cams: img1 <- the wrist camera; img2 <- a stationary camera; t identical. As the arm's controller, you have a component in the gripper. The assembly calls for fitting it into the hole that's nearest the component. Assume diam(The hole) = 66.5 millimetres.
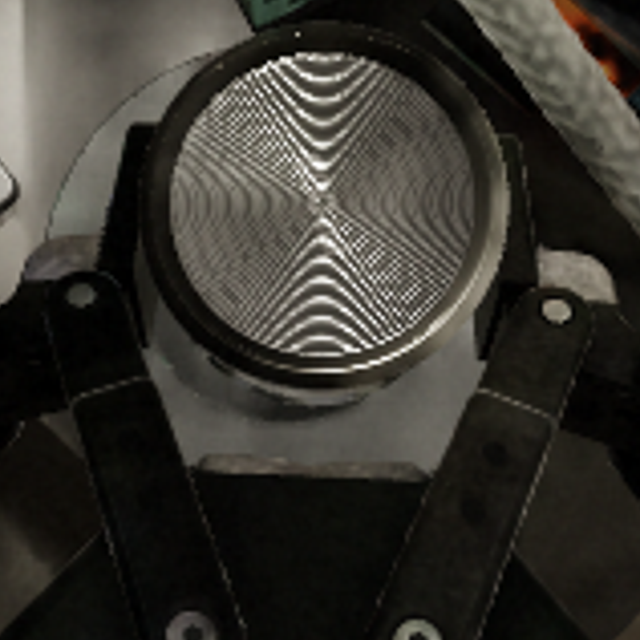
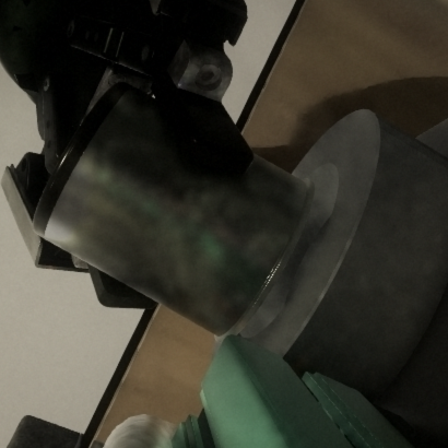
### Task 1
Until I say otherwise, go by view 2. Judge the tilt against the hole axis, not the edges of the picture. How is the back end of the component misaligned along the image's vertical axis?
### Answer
Tilted up
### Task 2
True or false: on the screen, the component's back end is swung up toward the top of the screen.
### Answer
True
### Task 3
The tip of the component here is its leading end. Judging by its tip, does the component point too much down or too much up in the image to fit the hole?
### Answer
down
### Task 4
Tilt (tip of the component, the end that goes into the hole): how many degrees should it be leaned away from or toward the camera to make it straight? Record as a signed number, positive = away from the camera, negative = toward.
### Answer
3°
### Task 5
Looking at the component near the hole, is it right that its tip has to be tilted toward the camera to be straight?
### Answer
No
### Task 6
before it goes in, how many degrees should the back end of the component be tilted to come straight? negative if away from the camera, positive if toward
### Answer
+3°
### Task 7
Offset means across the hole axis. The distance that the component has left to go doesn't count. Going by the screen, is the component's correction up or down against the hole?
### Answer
The correction is up on the screen.
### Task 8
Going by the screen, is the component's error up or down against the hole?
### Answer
The error is down on the screen.
